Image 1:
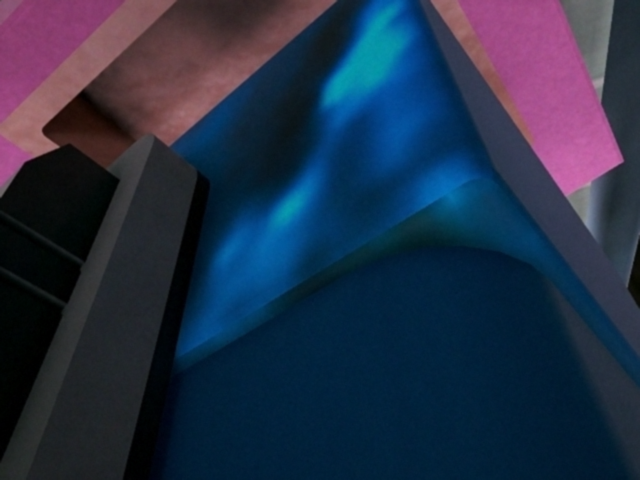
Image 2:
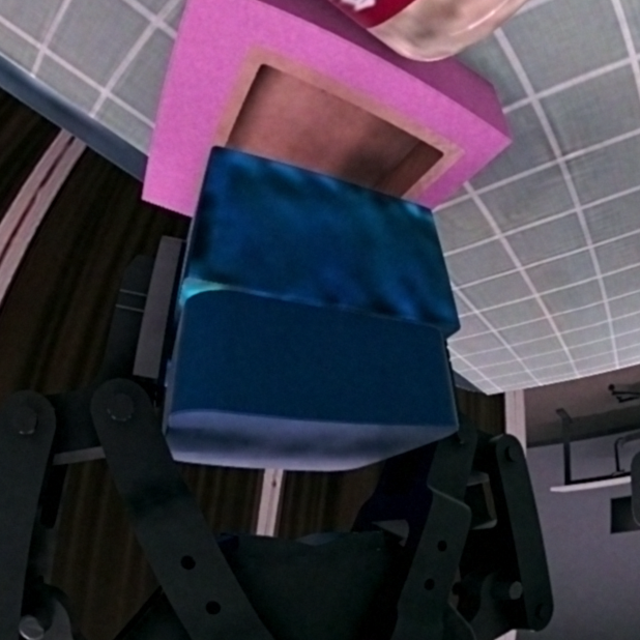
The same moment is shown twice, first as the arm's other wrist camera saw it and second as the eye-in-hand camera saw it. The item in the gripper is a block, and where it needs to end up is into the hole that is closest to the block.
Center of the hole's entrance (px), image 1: (295, 137)
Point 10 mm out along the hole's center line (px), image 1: (303, 167)
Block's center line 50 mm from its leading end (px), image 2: (291, 407)
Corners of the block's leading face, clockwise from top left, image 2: (212, 143), (433, 208), (339, 312), (178, 282)

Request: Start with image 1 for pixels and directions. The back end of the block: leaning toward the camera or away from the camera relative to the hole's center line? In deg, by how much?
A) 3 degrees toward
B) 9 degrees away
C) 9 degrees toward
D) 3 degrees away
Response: A

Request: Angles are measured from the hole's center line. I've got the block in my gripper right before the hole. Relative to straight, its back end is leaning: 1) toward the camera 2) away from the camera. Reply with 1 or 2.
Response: 1
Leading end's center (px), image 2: (291, 248)
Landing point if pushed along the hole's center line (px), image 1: (309, 141)
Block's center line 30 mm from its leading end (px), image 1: (359, 445)

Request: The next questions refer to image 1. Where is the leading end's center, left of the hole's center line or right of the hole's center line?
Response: Right

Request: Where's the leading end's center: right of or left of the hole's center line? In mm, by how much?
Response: Right, 2.4 mm
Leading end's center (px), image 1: (345, 262)

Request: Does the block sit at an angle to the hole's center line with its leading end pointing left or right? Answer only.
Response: Right

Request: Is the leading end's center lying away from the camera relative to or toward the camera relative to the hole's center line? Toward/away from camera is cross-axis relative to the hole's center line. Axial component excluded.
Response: Away

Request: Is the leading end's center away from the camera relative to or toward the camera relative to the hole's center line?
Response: Away
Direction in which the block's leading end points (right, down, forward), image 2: [-0.04, -0.83, 0.56]
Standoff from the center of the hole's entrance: 34.1 mm
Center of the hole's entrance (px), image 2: (314, 172)
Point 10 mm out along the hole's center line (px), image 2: (310, 192)

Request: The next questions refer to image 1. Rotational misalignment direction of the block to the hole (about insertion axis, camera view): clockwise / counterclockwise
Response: counterclockwise

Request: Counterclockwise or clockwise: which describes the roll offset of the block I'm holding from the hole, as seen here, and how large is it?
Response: Counterclockwise, 3°.
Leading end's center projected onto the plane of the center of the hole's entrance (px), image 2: (306, 171)

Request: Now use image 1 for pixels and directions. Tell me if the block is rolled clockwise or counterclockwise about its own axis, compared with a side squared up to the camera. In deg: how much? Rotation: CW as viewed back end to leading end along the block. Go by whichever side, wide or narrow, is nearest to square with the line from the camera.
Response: Counterclockwise, 35 degrees
